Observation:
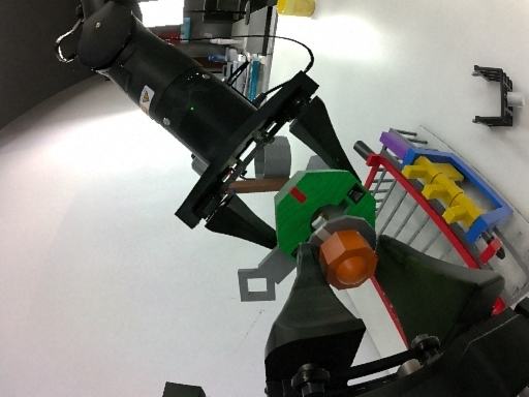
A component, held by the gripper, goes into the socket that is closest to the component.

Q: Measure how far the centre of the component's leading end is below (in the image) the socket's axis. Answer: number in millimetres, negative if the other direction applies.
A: +4.0
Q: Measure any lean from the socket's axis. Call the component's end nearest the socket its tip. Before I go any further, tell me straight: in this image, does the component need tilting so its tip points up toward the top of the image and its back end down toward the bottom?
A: No
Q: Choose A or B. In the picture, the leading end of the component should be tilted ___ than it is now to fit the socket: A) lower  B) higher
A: A
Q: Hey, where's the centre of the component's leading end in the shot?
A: (334, 235)
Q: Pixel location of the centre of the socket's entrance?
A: (329, 223)
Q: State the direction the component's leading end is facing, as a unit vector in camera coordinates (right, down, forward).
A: [-0.03, -0.40, 0.92]
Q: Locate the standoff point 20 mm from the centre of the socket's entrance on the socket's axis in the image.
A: (338, 232)
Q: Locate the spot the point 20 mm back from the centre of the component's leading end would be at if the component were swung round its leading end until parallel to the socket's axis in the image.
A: (345, 246)
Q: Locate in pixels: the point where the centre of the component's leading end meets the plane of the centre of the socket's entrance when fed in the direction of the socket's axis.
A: (329, 229)
